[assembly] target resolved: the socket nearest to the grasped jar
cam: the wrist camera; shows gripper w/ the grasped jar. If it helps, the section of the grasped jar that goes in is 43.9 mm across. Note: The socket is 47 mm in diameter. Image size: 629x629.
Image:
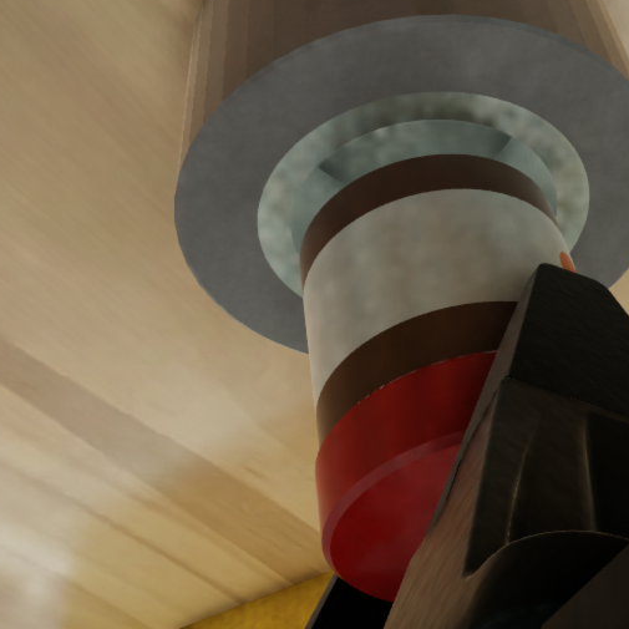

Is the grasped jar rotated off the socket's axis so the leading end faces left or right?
Left

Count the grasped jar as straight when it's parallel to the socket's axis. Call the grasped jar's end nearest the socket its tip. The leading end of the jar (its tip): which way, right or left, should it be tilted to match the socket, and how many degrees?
Right, 4°

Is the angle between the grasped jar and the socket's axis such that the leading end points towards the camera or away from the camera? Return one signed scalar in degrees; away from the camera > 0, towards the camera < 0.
0
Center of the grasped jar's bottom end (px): (426, 243)
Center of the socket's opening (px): (425, 221)
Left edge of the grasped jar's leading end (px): (303, 268)
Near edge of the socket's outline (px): (409, 121)
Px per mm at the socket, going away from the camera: 3.9
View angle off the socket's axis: 47°
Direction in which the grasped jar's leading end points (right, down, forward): [-0.16, -0.65, 0.74]
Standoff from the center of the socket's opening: 5.5 mm
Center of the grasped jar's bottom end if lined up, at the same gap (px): (428, 245)
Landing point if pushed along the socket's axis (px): (423, 220)
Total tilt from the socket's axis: 4°
